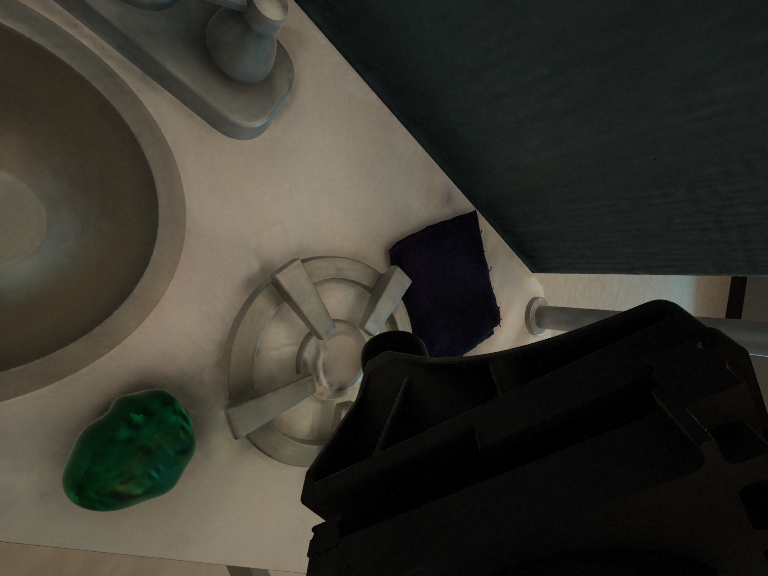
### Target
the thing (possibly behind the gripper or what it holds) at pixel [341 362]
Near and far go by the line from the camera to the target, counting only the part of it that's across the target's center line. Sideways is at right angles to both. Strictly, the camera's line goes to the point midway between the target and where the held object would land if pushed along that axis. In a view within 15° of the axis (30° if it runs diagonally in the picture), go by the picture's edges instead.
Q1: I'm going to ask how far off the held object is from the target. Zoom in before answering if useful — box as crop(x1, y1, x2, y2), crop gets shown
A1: crop(260, 230, 430, 400)
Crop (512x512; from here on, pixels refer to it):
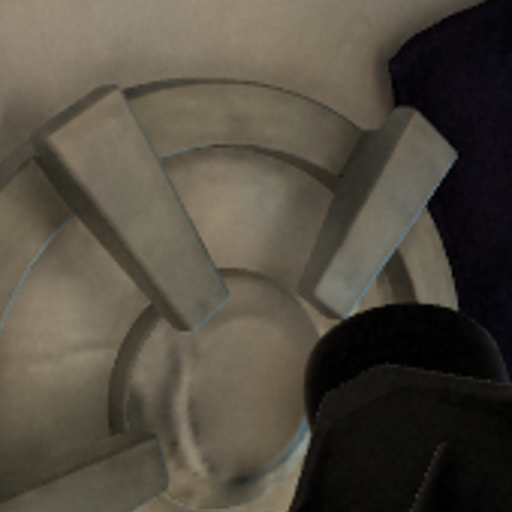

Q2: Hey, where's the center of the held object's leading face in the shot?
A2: [401, 363]

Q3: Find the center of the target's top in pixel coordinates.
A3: [244, 397]

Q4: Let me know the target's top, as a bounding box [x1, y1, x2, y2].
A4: [165, 311, 315, 484]

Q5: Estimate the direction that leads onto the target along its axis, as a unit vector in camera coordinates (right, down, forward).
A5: [-0.61, -0.03, 0.79]

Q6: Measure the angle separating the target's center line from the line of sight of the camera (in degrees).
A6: 33

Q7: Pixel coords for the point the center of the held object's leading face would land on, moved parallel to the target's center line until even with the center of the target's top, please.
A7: [269, 329]

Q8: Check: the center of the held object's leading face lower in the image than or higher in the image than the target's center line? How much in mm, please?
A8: 14.7 mm higher

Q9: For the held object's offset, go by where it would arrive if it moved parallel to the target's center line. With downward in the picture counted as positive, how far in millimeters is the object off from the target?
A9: -14.7 mm

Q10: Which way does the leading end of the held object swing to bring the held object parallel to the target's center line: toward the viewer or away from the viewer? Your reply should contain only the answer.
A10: toward

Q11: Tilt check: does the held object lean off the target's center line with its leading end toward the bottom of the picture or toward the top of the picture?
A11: up

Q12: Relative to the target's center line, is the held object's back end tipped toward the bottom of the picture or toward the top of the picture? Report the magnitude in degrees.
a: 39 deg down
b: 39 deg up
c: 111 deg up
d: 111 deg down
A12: a

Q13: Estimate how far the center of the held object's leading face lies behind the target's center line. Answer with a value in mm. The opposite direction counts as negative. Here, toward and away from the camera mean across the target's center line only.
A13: 0.8
